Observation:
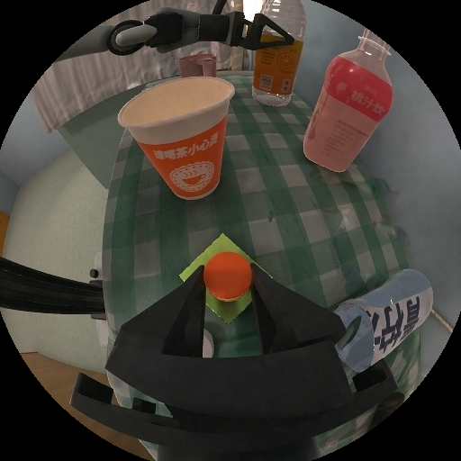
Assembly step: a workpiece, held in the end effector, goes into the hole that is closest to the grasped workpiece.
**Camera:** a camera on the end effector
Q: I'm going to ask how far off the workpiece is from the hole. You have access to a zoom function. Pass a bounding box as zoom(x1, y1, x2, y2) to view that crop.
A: zoom(170, 250, 270, 350)
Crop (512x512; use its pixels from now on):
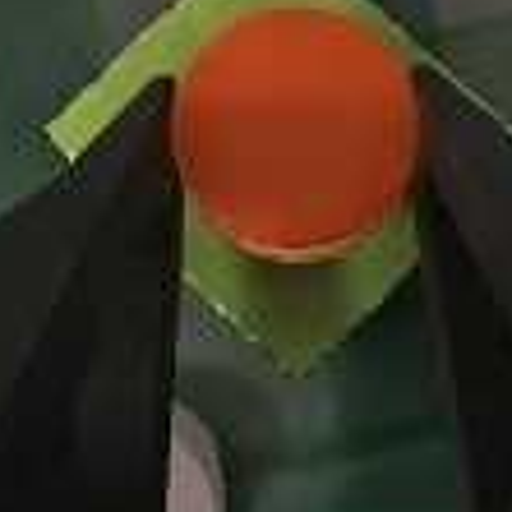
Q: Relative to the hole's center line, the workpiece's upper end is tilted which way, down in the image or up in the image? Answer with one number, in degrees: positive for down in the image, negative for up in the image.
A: -6
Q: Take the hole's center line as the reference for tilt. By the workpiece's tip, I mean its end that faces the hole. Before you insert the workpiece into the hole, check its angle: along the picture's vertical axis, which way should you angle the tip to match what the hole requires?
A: Up
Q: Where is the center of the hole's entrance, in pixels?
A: [296, 149]
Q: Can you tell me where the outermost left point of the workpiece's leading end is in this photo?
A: [180, 145]
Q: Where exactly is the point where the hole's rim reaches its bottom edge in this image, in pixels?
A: [296, 262]
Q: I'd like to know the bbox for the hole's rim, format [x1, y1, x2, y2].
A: [183, 40, 410, 262]
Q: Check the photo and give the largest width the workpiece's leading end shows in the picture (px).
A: 230 px
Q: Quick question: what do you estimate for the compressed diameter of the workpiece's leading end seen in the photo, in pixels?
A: 221 px
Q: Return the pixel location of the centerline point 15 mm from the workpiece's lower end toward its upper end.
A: [295, 124]
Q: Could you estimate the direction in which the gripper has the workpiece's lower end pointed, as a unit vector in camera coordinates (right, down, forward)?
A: [-0.01, 0.47, 0.88]
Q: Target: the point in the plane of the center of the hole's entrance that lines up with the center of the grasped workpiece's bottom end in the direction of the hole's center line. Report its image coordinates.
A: [295, 152]
